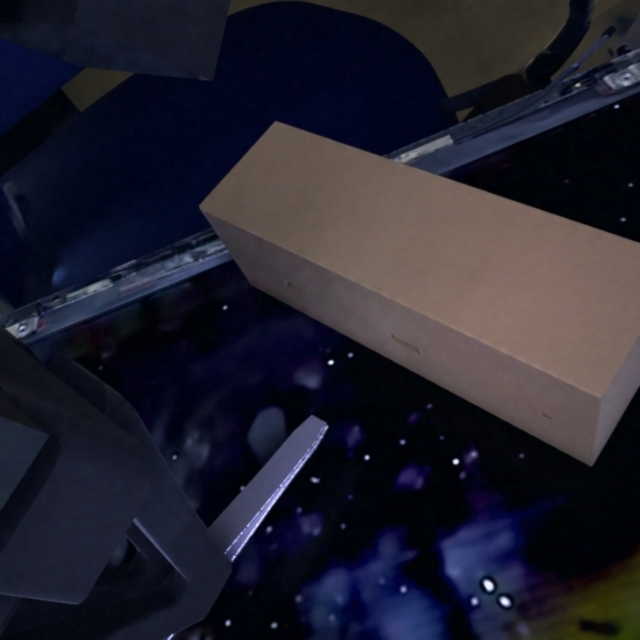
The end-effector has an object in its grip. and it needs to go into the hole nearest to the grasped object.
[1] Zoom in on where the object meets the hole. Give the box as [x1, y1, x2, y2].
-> [190, 240, 490, 540]
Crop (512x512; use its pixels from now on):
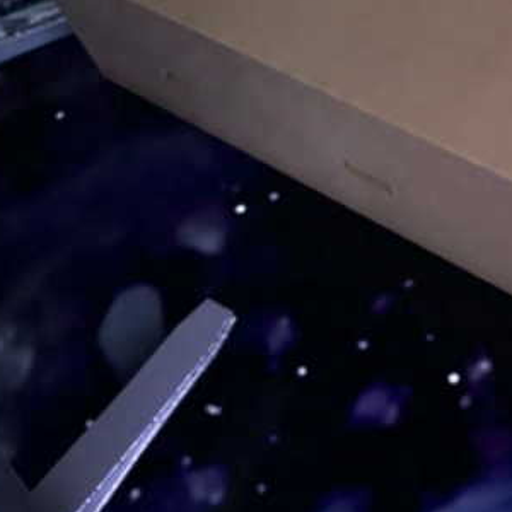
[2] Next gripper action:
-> Tilt the object's rear end 2° right and 4° away from the camera, pivoting on its leading end. Turn it 10° clockwise, as seen from its rear end. Move the object 6.3 mm right and 5.3 mm toward the camera. Then slide it straight in.
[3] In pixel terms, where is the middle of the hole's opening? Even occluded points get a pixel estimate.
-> [367, 177]
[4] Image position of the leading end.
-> [222, 308]
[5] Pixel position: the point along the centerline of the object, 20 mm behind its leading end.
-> [141, 409]
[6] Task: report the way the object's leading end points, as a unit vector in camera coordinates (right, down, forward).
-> [0.61, -0.71, 0.34]
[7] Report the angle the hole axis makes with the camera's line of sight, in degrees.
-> 72
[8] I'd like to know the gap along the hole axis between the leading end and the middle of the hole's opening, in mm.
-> 30.0
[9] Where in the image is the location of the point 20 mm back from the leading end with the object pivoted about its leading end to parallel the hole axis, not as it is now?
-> [144, 413]
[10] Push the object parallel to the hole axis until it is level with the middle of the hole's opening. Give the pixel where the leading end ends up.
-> [330, 163]
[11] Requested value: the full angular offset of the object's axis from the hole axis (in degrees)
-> 5
